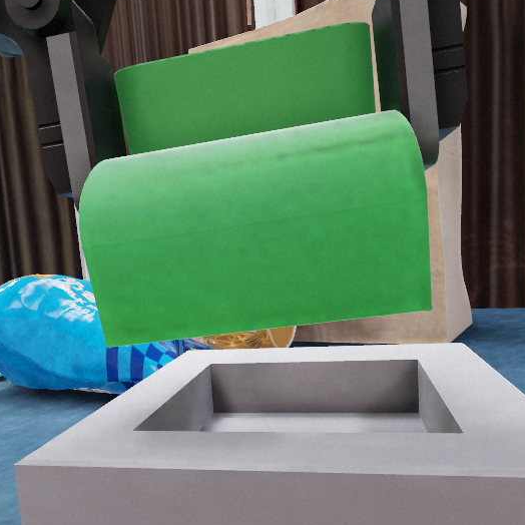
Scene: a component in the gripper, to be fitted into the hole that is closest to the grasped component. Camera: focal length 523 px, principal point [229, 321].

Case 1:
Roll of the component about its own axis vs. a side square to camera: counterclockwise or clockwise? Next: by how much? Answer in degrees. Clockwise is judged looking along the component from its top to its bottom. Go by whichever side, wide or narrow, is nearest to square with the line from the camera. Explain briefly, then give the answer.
Across its bottom, its midline runs from [146, 303] to [399, 271]
Square to the camera, that would run from [144, 306] to [396, 269]
So it's rolled about 4° clockwise
=> 4 deg clockwise
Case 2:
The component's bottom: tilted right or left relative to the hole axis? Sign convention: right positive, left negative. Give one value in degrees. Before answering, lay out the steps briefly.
Bottom at [268, 288]
50 mm back along its center line: [236, 67]
If it were straight, that would be at [255, 75]
The difference has a component of 16.2 px left
At about 4.44 px/mm, that's 16.2 / 4.44 = 3.6 mm
Its top leans asin(3.6 / 50) = 4° that way, so its bottom points right
=> 4
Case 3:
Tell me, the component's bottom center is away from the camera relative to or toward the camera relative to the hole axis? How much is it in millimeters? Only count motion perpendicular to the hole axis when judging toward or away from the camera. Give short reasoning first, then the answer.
Bottom at [268, 288], hole at [300, 388]
Gap along the axis ≈ 26.4 mm
Pushed straight in, it lands at [274, 393]
Its miss has a component of 3.3 px toward the camera
Scale that way ≈ 1.04 px/mm
Offset = 3.3 / 1.04 = 3.2 mm
=> 3.2 mm toward
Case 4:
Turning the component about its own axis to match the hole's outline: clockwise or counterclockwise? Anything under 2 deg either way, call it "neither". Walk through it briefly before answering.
Across its bottom, its midline runs from [146, 303] to [399, 271]
Matched to the hole, that would run from [149, 300] to [400, 274]
So it's rolled about 5° counterclockwise
=> clockwise
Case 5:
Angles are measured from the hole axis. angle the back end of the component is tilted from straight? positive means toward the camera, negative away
+11°
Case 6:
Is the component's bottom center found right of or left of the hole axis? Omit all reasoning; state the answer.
left
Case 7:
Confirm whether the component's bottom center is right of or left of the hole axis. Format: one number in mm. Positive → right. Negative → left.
-6.7
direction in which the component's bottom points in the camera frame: [0.16, 0.94, 0.30]
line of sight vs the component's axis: 76 deg
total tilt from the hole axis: 11 deg
